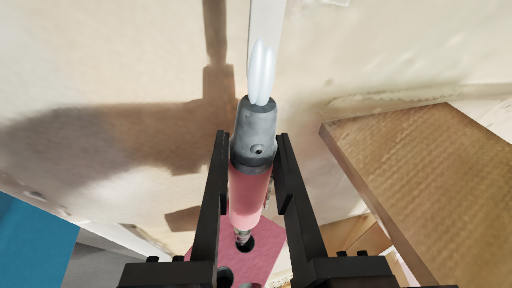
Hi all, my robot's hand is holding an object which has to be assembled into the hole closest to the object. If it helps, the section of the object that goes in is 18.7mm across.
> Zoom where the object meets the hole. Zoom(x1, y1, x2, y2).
zoom(190, 180, 290, 280)
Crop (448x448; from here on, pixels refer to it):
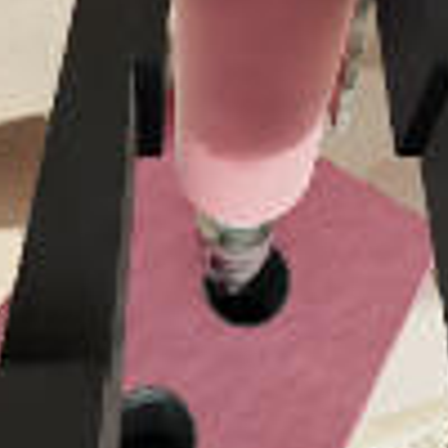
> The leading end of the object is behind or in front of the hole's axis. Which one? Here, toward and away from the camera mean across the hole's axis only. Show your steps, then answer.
Leading end at (231, 253), hole at (246, 279)
Gap along the axis ≈ 9.6 mm
Pushed straight in, it lands at (229, 269)
Its miss has a component of 7.7 px away from the viewer
Scale that way ≈ 4.35 px/mm
Offset = 7.7 / 4.35 = 1.8 mm
So: Behind
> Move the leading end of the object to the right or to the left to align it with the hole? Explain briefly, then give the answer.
Leading end at (231, 253), hole at (246, 279)
Gap along the axis ≈ 9.6 mm
Pushed straight in, it lands at (229, 269)
Its miss has a component of 18.8 px to the left
Scale that way ≈ 4.16 px/mm
Offset = 18.8 / 4.16 = 4.5 mm
So: Right
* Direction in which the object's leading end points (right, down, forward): [-0.10, 0.70, 0.70]
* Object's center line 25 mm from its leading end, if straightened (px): (238, 209)
